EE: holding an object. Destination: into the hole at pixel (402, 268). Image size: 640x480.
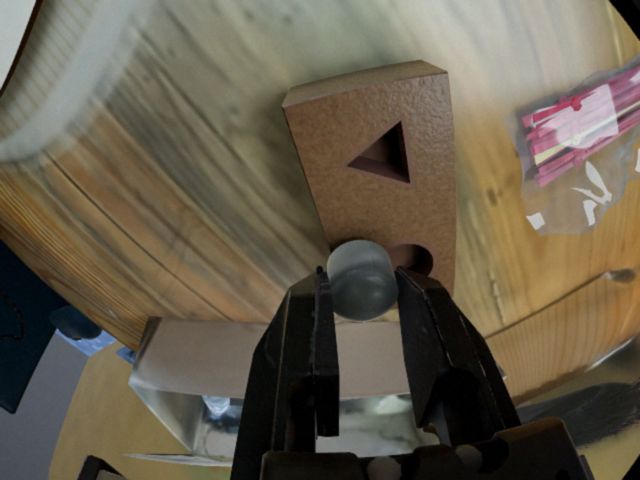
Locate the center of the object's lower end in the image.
(358, 266)

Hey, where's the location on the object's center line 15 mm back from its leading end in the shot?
(362, 295)

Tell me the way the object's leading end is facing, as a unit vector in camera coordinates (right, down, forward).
[0.02, -0.53, 0.85]

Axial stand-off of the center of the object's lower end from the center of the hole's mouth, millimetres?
3.8 mm

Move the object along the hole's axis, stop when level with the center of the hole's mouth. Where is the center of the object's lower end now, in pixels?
(358, 258)

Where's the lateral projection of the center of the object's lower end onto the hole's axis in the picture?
(404, 275)

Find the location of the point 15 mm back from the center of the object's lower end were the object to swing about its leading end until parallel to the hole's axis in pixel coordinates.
(362, 299)

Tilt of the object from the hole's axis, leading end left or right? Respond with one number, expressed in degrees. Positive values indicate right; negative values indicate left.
-2

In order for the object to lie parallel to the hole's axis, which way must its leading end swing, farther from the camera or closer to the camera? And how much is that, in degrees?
closer, 7°

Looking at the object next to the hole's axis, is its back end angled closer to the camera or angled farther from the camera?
closer

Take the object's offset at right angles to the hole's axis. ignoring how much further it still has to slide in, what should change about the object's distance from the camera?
make it farther

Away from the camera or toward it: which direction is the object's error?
Toward the camera.

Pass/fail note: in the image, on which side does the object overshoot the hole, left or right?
Left

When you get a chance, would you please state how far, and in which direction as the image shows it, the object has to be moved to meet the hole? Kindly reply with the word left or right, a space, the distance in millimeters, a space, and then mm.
right 15.2 mm
